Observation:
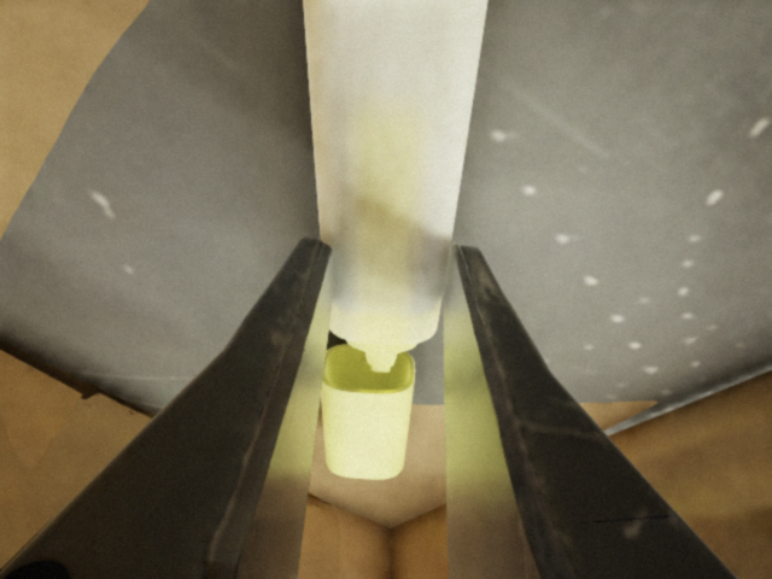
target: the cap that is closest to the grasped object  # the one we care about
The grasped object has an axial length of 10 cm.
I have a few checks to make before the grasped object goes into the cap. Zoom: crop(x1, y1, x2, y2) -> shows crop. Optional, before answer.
crop(280, 240, 500, 460)
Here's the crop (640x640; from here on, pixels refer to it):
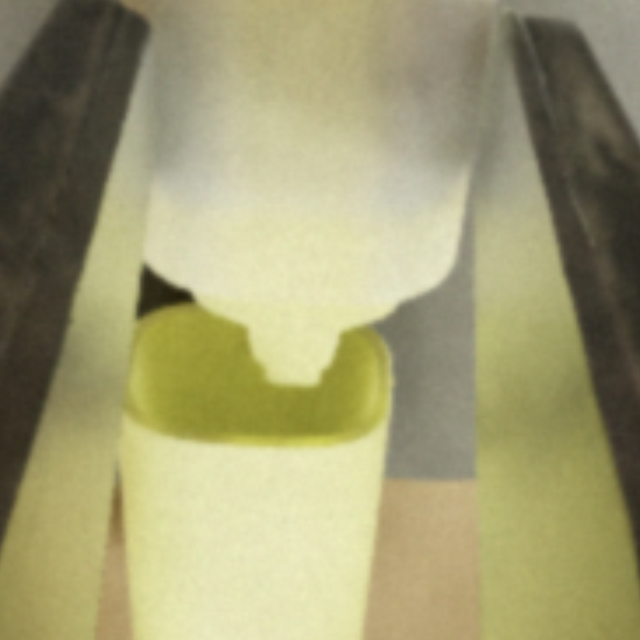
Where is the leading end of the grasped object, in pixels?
[292, 378]
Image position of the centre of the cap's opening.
[254, 372]
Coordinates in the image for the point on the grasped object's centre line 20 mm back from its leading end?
[297, 239]
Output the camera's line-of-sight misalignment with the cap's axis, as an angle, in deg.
39
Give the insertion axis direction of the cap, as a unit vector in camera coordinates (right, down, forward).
[-0.04, 0.73, 0.68]
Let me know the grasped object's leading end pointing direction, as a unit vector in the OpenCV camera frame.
[-0.03, 0.63, 0.78]
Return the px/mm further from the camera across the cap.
9.1
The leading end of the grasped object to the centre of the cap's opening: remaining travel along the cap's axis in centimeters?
0.2 cm
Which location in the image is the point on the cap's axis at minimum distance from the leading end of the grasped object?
[255, 354]
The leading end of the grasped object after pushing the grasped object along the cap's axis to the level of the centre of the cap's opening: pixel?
[291, 396]
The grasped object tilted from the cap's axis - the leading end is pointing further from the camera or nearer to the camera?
further
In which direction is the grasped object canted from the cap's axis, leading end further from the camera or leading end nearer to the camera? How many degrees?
8° further
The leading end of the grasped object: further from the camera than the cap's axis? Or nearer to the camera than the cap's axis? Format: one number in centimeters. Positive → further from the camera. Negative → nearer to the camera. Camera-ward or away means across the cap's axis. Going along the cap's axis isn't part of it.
-0.2
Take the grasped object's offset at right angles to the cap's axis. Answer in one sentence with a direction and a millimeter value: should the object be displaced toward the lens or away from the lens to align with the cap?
It should be displaced 2 mm away from the lens.
